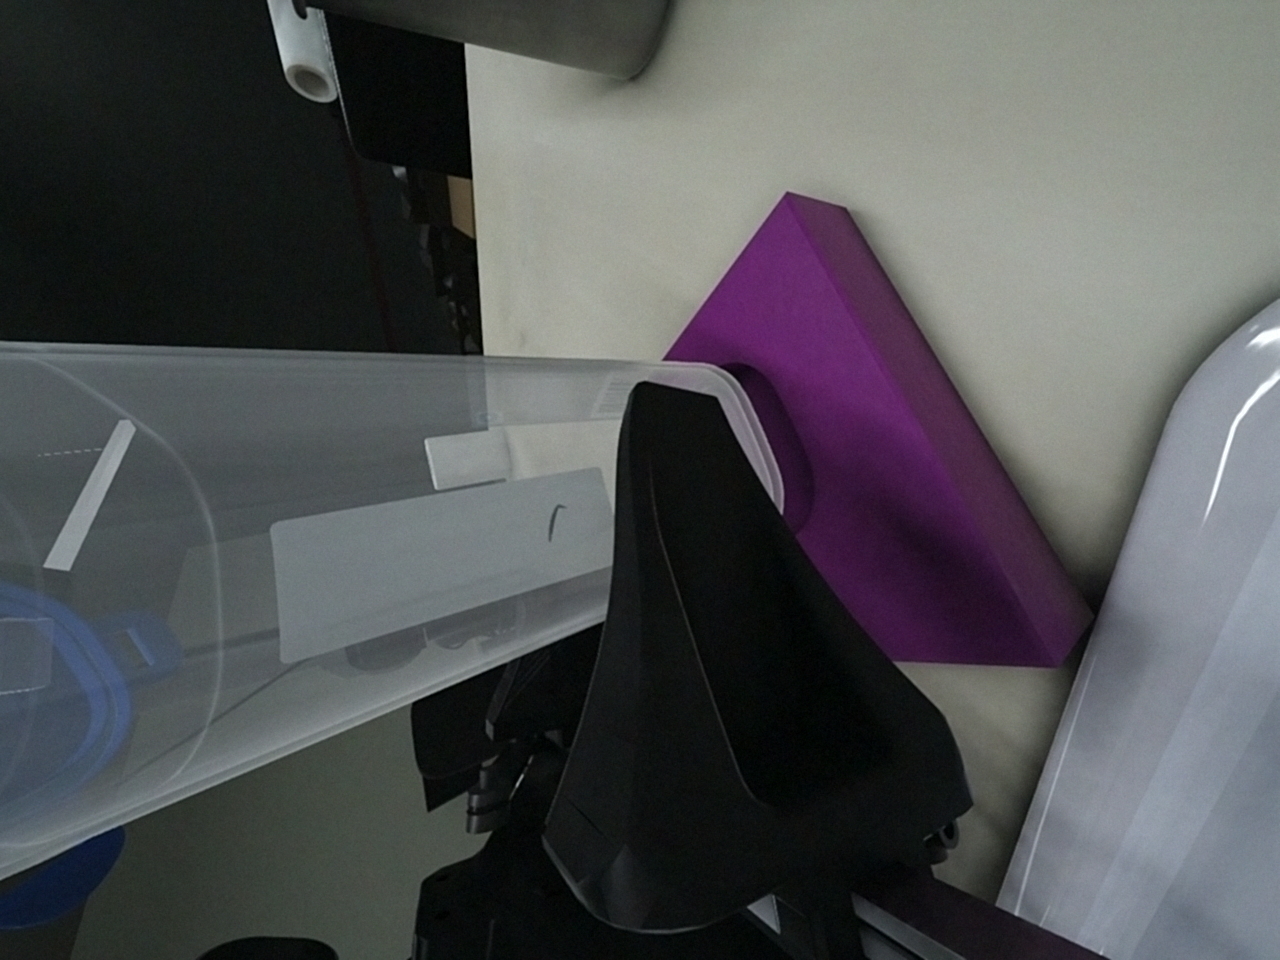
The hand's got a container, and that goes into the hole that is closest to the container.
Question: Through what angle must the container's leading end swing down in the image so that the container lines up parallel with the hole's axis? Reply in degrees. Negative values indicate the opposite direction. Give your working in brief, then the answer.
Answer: Leading end at (706, 471)
50 mm back along its center line: (559, 499)
If it were straight, that would be at (561, 505)
The difference has a component of 6.2 px up in the image
At about 3.79 px/mm, that's 6.2 / 3.79 = 1.6 mm
Its back end leans asin(1.6 / 50) = 2° that way, so its leading end points down in the image
Final answer: -2
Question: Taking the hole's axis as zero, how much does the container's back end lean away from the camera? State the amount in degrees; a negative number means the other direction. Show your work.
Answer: If it were straight, the container would be seen about 50° from end-on
It's seen about 51° from end-on
Its back end leans 51 - 50 = 1° farther from the camera, so its leading end points closer to the camera
Final answer: 1
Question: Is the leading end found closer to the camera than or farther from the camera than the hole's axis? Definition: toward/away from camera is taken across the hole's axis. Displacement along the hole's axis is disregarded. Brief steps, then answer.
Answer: Leading end at (706, 471), hole at (726, 464)
Gap along the axis ≈ 13.2 mm
Pushed straight in, it lands at (735, 464)
Its miss has a component of 8.4 px closer to the camera
Scale that way ≈ 2.01 px/mm
Offset = 8.4 / 2.01 = 4.2 mm
Final answer: closer
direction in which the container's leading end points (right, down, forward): [0.86, -0.16, 0.49]
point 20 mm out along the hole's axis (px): (682, 475)
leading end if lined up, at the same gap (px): (698, 471)
